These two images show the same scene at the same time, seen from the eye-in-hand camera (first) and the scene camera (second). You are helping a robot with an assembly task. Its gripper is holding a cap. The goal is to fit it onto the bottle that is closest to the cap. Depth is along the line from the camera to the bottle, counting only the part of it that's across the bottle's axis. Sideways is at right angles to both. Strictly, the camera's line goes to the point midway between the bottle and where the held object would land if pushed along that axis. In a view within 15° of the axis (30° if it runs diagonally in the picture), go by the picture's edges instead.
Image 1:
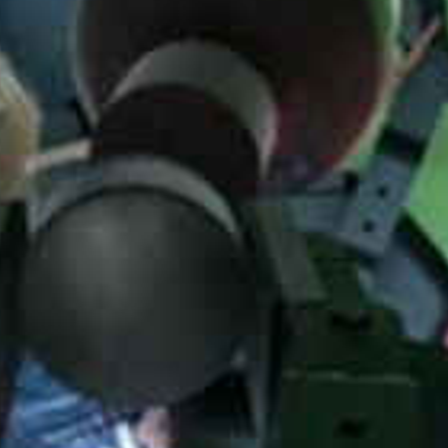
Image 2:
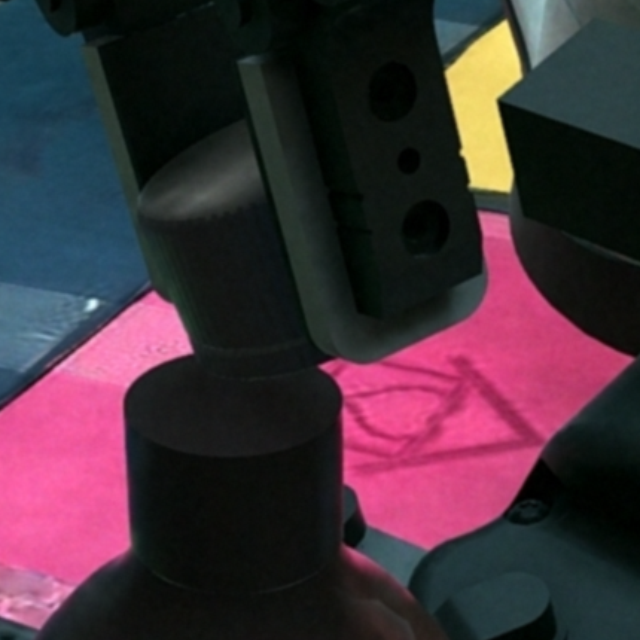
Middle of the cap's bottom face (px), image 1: (134, 257)
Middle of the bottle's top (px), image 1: (173, 166)
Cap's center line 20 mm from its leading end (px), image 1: (134, 298)
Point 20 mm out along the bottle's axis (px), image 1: (142, 227)
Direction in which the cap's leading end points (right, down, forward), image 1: [-0.02, -0.06, 1.00]
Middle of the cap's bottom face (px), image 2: (321, 314)
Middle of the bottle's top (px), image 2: (232, 399)
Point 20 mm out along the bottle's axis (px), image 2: (227, 257)
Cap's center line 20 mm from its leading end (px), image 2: (261, 173)
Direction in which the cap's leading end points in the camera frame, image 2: [0.40, 0.84, 0.36]
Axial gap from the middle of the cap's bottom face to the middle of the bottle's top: 10.5 mm
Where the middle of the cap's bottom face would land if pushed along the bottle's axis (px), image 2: (322, 387)
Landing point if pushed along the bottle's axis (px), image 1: (150, 225)

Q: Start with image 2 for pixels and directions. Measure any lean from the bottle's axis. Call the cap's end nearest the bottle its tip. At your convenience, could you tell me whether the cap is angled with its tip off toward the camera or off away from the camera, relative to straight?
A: Toward

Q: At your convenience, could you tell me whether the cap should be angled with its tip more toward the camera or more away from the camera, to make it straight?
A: Away

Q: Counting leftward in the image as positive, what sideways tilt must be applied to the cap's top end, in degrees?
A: -20°

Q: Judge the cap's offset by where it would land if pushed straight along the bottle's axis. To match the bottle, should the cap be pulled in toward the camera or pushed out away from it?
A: Pulled in

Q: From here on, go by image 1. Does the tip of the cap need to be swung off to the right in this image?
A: Yes.

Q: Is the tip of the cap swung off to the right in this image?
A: No.

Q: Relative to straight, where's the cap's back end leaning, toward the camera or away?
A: It's leaning toward the camera.

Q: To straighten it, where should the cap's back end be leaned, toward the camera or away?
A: It should be leaned away from the camera.
